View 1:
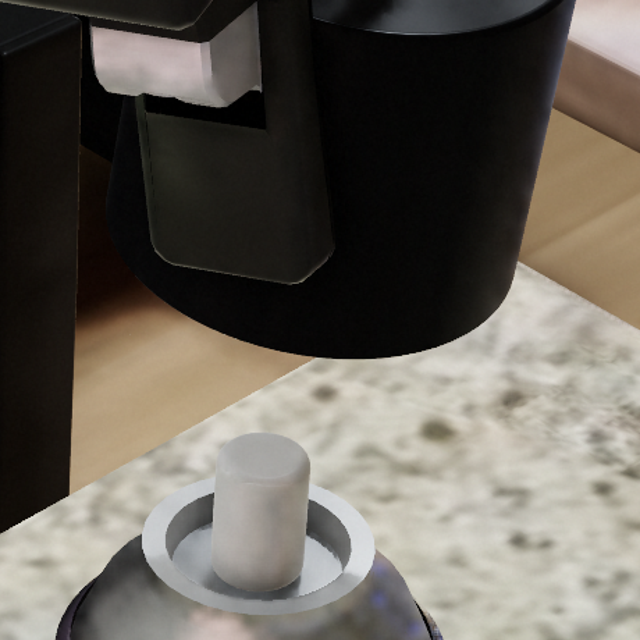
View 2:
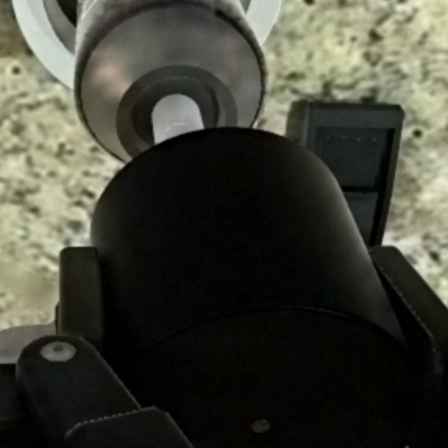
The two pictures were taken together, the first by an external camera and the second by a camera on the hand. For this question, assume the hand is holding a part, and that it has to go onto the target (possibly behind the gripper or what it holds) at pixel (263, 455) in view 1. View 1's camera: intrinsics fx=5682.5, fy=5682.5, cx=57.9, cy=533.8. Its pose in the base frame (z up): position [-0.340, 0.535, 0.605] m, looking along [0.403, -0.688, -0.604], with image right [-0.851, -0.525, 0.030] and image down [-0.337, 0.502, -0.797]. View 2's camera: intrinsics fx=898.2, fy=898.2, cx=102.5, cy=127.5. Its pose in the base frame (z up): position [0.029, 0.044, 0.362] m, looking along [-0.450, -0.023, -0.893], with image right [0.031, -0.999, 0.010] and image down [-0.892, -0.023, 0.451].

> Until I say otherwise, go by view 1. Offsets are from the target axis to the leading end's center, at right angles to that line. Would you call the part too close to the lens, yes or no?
No
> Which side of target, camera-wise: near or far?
Far.
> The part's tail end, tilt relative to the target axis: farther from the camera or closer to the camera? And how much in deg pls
1° closer
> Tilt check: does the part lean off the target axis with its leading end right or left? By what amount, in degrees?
6° left
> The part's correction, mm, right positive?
-4 mm
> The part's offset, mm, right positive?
4 mm
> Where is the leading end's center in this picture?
(310, 234)
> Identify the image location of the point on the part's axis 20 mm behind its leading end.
(336, 101)
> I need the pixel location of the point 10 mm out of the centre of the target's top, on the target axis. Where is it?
(268, 391)
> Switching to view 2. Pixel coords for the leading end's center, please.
(217, 233)
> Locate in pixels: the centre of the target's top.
(181, 148)
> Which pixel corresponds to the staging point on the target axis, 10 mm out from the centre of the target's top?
(185, 169)
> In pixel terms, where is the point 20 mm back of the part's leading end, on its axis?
(233, 303)
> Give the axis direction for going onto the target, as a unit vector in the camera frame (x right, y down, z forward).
[-0.01, -0.45, 0.89]
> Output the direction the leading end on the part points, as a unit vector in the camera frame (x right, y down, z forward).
[-0.04, -0.54, 0.84]
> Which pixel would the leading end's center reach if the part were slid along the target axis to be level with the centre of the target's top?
(200, 156)
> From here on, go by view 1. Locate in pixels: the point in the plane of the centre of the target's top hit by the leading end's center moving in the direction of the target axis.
(296, 443)
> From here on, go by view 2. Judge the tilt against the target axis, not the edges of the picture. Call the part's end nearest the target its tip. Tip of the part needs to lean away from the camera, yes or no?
Yes
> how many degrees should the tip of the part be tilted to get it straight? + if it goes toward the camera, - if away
-6°
